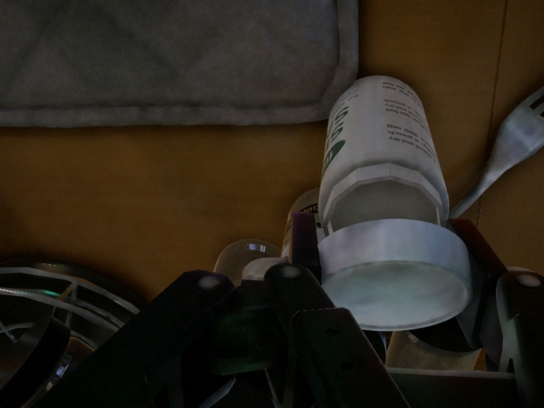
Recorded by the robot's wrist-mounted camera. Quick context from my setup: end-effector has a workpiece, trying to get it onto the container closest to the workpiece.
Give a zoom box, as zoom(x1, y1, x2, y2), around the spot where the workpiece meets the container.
zoom(240, 100, 500, 360)
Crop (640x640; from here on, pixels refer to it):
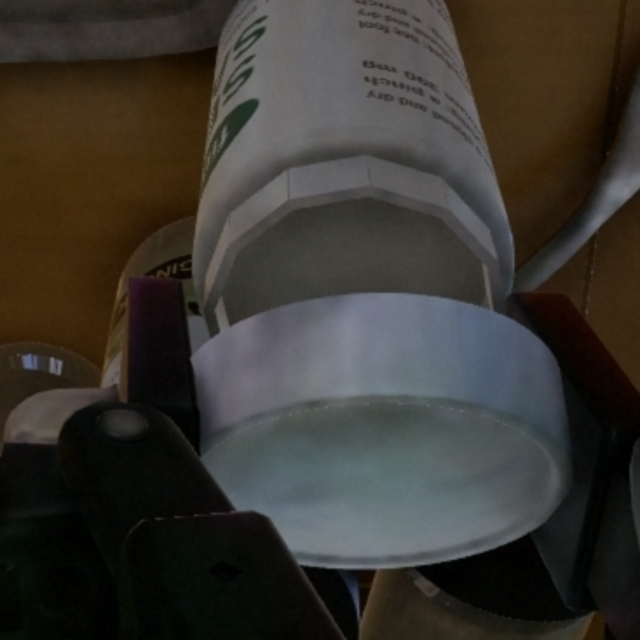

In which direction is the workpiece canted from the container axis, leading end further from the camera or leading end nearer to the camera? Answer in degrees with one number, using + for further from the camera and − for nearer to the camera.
-25

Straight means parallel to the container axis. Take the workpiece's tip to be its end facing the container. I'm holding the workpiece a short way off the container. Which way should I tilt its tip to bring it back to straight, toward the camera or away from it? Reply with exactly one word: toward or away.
away

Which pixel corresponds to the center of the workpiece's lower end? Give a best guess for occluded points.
(363, 395)

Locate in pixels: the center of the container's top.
(354, 319)

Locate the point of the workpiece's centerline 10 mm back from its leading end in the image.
(370, 477)

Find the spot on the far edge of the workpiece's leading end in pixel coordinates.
(373, 479)

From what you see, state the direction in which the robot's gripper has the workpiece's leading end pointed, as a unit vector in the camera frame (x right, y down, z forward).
[0.05, -0.81, 0.58]

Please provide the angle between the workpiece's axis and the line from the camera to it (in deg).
60°

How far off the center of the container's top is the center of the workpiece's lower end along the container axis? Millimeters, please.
16 mm

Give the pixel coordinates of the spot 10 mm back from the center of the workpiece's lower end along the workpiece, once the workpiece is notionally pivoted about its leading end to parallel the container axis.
(369, 451)

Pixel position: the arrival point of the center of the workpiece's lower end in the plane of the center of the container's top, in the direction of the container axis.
(355, 320)
